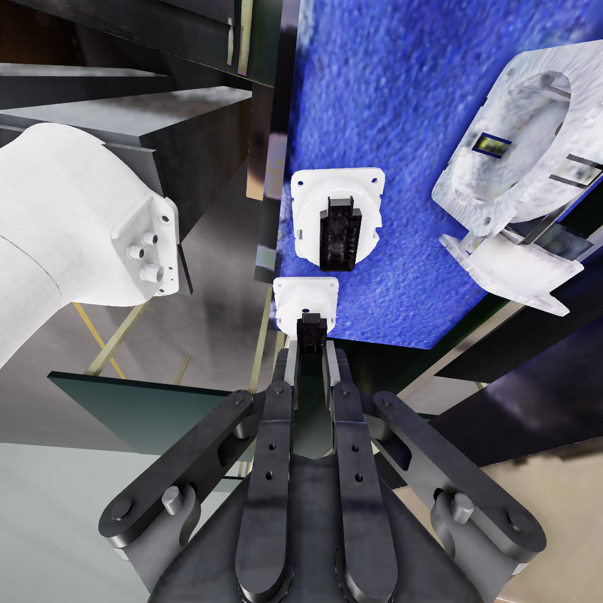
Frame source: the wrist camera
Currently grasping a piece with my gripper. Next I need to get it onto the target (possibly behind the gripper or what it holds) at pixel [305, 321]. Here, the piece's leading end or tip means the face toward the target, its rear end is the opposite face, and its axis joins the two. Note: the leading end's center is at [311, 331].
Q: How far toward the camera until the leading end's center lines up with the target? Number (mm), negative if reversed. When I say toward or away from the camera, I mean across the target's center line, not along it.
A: -4.8

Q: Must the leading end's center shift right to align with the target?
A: No

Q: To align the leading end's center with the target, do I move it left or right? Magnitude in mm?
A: 3.8 mm left
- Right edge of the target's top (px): [336, 321]
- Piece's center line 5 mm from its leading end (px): [311, 337]
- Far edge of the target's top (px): [306, 339]
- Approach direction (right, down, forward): [0.02, -0.70, 0.71]
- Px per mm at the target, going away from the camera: 1.0
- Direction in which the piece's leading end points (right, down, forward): [0.03, -0.71, 0.71]
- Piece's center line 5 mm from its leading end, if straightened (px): [311, 337]
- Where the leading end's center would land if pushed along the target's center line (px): [311, 316]
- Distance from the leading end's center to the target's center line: 6.1 mm
